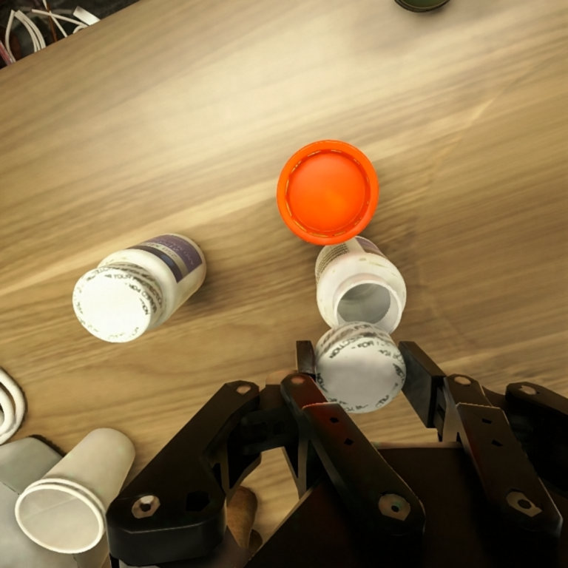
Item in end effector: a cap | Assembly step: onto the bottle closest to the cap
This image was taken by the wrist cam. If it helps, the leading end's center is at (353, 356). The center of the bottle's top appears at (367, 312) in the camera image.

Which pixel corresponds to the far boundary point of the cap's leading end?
(364, 388)
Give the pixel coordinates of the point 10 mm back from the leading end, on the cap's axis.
(358, 368)
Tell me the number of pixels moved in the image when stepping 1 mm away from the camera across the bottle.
2.0
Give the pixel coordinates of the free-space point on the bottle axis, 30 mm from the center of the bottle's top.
(380, 342)
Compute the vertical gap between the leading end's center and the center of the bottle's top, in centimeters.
0.28
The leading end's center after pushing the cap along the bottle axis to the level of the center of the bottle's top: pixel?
(353, 353)
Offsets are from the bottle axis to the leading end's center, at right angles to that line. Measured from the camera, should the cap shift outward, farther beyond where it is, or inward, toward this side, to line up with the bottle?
Inward
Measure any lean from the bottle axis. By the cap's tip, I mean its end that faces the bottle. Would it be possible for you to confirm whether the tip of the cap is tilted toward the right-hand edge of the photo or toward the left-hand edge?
It is tilted toward the left-hand edge.
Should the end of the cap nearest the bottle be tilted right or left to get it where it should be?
right
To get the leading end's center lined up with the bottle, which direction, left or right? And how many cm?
1.22 cm right
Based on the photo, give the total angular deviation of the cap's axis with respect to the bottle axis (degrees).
5.2
